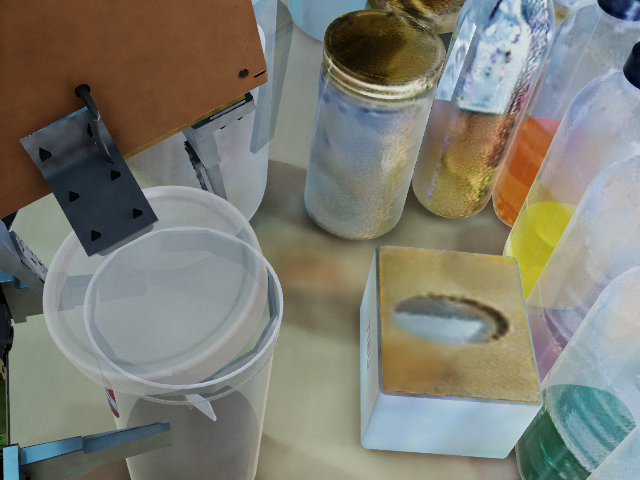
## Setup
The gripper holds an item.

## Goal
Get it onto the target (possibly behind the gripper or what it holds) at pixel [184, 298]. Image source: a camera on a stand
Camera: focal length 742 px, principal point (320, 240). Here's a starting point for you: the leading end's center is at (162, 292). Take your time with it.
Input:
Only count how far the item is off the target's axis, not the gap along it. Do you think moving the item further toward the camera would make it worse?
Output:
Yes
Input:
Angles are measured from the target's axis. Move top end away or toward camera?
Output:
away
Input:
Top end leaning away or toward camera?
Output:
toward
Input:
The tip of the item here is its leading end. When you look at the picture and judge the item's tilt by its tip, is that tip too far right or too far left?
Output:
The tip is too far right.
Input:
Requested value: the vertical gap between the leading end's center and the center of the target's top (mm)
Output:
17.6 mm
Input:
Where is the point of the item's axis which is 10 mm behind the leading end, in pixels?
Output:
(155, 282)
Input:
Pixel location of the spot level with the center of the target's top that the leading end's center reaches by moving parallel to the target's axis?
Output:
(164, 314)
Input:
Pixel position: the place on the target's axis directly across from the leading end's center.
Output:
(183, 276)
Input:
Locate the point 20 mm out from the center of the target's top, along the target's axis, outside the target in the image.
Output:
(183, 273)
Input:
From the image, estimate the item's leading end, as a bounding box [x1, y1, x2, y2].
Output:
[58, 205, 267, 394]
